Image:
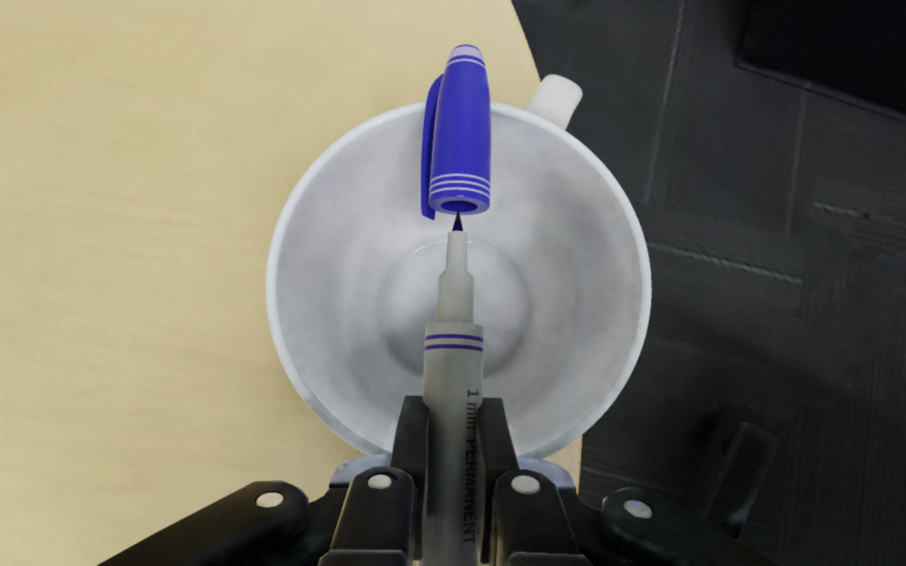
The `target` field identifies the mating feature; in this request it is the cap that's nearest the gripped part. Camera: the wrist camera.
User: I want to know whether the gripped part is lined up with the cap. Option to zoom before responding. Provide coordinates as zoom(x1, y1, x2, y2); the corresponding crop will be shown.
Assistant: zoom(410, 150, 560, 300)
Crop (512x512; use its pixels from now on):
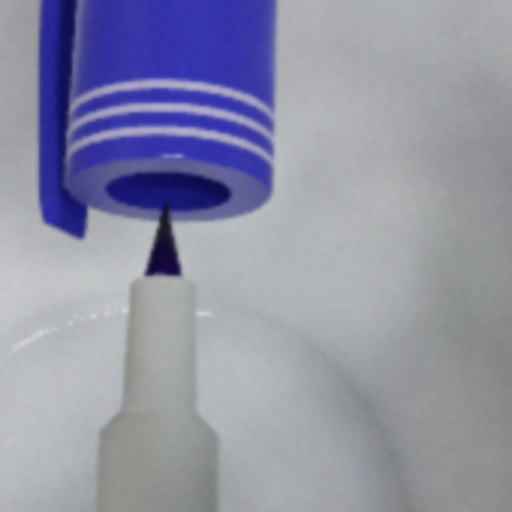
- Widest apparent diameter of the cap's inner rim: 126 px
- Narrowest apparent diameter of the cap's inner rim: 39 px
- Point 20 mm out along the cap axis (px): [158, 418]
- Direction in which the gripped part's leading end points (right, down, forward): [0.03, -0.97, 0.25]
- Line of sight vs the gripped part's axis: 67 deg
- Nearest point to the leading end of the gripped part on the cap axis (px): [167, 208]
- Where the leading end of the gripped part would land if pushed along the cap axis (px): [166, 180]
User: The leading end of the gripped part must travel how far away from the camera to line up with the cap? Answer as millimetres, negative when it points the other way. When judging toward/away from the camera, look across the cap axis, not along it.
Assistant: 3.0
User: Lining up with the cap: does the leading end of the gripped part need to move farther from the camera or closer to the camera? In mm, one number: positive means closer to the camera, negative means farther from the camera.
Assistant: -3.0
